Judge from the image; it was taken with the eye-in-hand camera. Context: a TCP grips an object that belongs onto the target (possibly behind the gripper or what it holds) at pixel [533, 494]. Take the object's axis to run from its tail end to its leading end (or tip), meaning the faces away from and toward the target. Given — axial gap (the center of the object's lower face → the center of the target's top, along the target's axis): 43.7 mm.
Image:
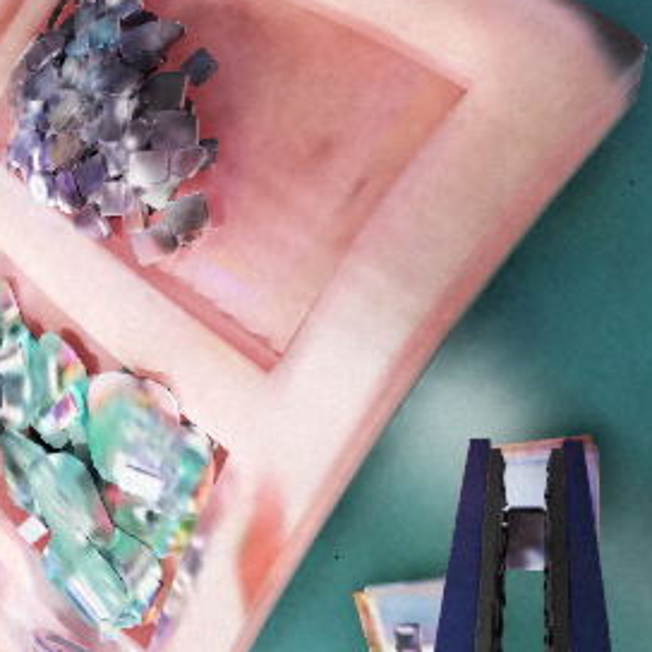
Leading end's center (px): (525, 536)
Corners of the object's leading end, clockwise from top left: (505, 506), (547, 506), (545, 565), (505, 564)
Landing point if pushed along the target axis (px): (527, 479)
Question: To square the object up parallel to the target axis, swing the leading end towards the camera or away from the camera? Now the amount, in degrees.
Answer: Can't tell exactly from this view: probably between 26 deg towards and 13 deg away. I'd look again from closer, or from another side.
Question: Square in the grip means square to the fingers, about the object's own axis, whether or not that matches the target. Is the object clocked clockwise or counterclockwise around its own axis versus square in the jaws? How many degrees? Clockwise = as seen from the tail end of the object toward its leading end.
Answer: 0 deg
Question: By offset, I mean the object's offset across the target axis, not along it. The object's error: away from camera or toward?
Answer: Toward the camera.
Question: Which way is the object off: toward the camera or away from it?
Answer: Toward the camera, 4.6 mm.
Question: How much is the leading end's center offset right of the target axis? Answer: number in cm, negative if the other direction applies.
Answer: -0.19
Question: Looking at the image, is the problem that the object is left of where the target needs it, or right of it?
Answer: It's left of it.
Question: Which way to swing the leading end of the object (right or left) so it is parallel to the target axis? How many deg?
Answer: Unclear from this view: probably between 22 deg left and 18 deg right. I'd look again from closer, or from another side.
